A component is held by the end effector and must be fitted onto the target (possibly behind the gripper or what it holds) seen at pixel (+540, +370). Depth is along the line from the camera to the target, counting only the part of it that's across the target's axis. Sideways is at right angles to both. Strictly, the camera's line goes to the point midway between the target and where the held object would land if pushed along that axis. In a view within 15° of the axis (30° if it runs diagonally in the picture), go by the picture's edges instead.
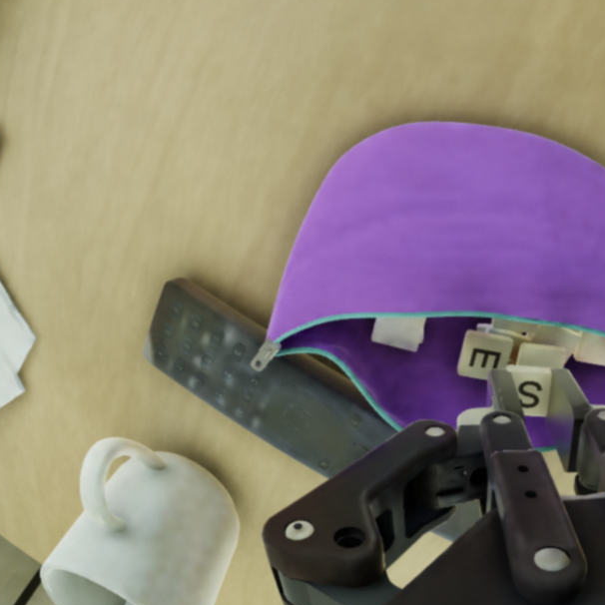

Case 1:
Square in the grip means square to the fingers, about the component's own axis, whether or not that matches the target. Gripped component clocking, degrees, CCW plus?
-5°

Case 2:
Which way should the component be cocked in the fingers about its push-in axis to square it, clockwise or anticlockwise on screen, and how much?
anticlockwise, 5°

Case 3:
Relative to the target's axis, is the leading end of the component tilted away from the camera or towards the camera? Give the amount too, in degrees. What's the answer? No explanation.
0 degrees

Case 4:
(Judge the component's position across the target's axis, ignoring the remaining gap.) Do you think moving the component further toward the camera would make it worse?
Yes
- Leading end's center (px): (527, 388)
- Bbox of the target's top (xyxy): [513, 346, 568, 392]
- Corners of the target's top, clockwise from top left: (522, 346), (568, 351), (557, 392), (513, 388)
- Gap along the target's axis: 17 mm
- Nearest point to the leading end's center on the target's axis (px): (548, 391)
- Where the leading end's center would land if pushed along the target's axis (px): (520, 366)
